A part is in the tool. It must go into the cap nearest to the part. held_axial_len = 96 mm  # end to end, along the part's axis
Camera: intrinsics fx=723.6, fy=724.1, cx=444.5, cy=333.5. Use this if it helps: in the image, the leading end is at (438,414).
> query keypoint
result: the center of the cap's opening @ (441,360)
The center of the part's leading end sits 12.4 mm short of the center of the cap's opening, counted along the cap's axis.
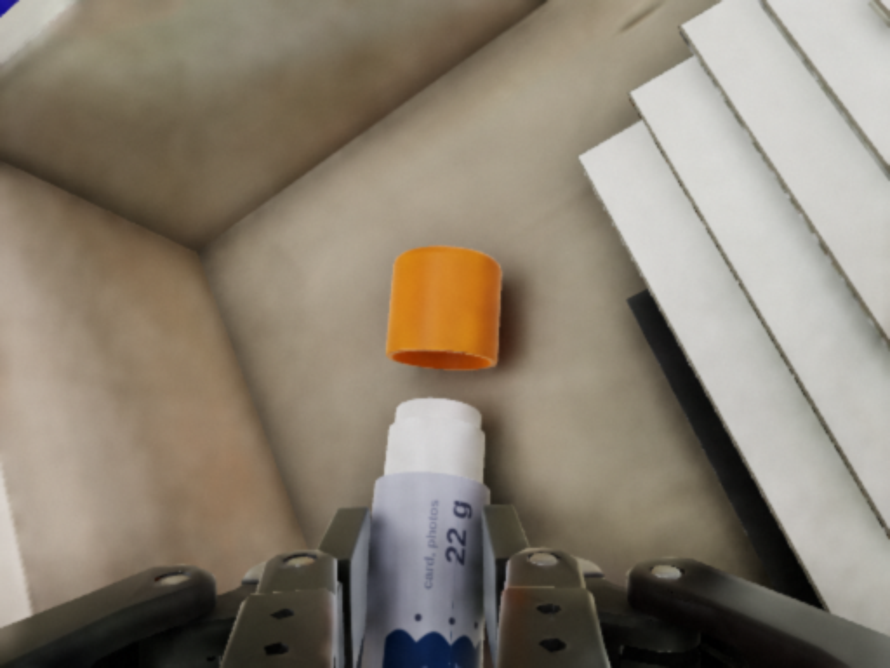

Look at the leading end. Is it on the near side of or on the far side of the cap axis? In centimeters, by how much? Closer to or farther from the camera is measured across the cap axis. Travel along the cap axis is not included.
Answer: Unclear from this view: probably between 0.00 cm and 1.10 cm to the far side. I'd look again from closer, or from another side.
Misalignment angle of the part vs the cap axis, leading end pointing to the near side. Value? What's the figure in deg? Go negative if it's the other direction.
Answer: -15
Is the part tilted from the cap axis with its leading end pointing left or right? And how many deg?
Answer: 1° right
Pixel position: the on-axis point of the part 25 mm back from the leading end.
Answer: (430,517)
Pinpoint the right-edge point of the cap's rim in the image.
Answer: (491,363)
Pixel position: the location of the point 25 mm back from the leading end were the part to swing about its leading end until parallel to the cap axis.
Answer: (431,520)
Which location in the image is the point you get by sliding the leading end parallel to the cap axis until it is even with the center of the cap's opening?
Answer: (442,364)
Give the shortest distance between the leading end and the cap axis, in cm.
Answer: 0.53
